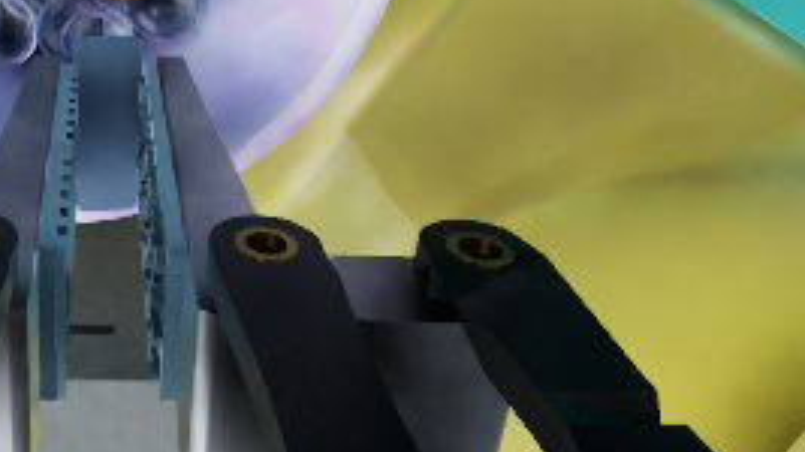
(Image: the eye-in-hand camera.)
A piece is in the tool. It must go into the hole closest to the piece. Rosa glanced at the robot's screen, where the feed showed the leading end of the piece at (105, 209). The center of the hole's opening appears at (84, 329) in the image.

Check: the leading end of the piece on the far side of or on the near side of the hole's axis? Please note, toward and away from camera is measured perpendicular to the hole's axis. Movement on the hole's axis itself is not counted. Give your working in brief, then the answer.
Leading end at (105, 209), hole at (84, 329)
Gap along the axis ≈ 34.5 mm
Pushed straight in, it lands at (99, 352)
Its miss has a component of 22.7 px to the near side
Scale that way ≈ 3.24 px/mm
Offset = 22.7 / 3.24 = 7.0 mm
=> near side
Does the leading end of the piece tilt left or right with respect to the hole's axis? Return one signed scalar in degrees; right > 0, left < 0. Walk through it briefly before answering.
Leading end at (105, 209)
30 mm back along its center line: (108, 61)
If it were straight, that would be at (111, 61)
The difference has a component of 3.3 px left
At about 5.8 px/mm, that's 3.3 / 5.8 = 0.6 mm
Its rear end leans asin(0.6 / 30) = 1° that way, so its leading end points right
=> 1
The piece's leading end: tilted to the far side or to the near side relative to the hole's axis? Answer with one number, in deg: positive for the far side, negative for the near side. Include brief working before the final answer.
Leading end at (105, 209)
30 mm back along its center line: (108, 61)
If it were straight, that would be at (111, 61)
The difference has a component of 0.1 px to the near side
At about 2.21 px/mm, that's 0.1 / 2.21 = 0.0 mm
Its rear end leans asin(0.0 / 30) = 0° that way
=> 0
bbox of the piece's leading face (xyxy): [74, 204, 136, 213]
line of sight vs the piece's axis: 58°
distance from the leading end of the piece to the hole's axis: 7.7 mm
